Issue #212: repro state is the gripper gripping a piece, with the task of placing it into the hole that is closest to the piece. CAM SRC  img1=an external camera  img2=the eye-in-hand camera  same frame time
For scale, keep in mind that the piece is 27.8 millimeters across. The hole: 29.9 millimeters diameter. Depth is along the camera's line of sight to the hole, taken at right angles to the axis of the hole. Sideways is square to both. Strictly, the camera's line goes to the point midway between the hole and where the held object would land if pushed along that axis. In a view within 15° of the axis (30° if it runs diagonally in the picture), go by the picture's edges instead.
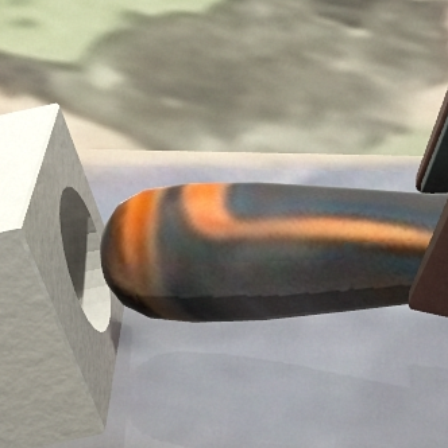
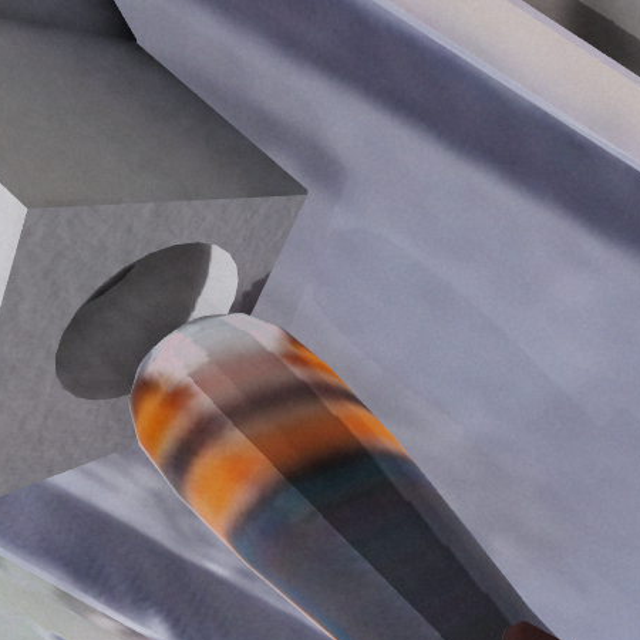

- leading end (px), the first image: [106, 255]
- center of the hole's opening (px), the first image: [86, 259]
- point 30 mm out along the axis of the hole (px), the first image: [230, 229]
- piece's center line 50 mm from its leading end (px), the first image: [352, 248]
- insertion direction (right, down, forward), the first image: [-0.98, 0.20, 0.03]
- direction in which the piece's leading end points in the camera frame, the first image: [-0.99, 0.02, 0.10]
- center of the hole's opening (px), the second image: [154, 323]
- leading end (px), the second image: [173, 342]
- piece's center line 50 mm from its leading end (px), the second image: [406, 585]
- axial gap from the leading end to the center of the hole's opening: 4.3 mm
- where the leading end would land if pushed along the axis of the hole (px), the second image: [154, 324]
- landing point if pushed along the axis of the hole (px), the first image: [86, 259]
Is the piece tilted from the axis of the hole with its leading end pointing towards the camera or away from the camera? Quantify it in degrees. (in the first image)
away, 5.5°
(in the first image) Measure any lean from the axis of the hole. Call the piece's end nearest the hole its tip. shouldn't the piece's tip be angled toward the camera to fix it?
yes
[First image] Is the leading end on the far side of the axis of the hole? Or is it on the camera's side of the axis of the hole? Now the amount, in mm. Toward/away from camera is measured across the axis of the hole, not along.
camera's side, 0.1 mm
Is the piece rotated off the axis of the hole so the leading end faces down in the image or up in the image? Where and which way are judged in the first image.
up
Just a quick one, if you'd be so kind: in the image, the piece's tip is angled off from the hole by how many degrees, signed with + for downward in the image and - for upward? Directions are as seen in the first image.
-9.9°
